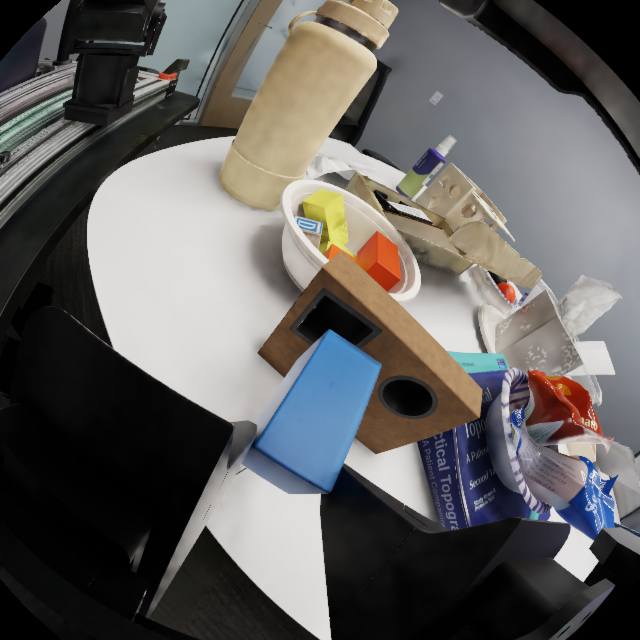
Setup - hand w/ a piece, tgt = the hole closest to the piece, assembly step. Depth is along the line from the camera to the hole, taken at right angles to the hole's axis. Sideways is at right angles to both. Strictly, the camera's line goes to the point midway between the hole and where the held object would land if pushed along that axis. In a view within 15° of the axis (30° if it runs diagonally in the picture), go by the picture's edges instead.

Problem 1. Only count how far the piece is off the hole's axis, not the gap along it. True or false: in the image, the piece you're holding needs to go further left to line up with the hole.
True

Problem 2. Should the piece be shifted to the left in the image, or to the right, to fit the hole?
It should be shifted to the left.

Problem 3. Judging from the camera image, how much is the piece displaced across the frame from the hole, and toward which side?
12 mm toward the right

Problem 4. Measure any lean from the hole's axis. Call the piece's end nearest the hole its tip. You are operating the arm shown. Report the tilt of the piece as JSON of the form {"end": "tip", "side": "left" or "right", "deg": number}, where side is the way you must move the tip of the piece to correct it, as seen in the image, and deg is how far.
{"end": "tip", "side": "right", "deg": 4}
